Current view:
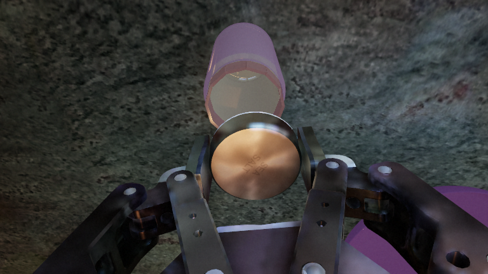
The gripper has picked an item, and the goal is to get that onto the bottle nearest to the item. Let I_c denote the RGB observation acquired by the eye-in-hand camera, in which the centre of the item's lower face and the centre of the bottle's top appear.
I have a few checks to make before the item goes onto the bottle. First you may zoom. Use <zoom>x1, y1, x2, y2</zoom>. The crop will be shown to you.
<zoom>150, 20, 360, 230</zoom>
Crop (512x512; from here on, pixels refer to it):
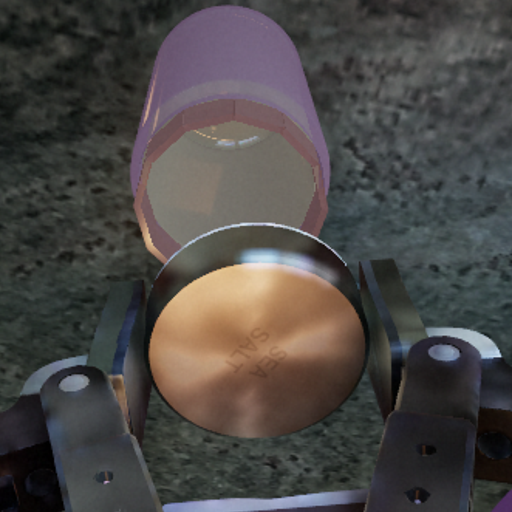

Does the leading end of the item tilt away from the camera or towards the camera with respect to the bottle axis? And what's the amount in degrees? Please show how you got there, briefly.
If it were straight, the item would be seen about 32° from end-on
It's seen about 34° from end-on
Its back end leans 34 - 32 = 2° away from the camera, so its leading end points towards the camera
Answer: Towards, 2 deg

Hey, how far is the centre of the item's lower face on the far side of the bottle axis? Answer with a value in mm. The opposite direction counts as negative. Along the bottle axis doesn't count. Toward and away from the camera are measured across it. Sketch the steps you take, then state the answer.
Leading end at (253, 316), bottle at (231, 207)
Gap along the axis ≈ 3.7 mm
Pushed straight on, it lands at (253, 307)
Its miss has a component of 100.9 px away from the camera
Scale that way ≈ 4.28 px/mm
Offset = 100.9 / 4.28 = 23.6 mm
Answer: 23.6

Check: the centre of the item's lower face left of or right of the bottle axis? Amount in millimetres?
Right, 3.5 mm

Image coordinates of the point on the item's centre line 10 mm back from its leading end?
(256, 344)

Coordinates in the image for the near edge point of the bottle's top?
(226, 113)

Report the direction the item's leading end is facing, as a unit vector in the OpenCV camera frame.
[-0.03, -0.52, 0.85]

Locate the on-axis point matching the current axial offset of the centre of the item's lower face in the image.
(231, 215)
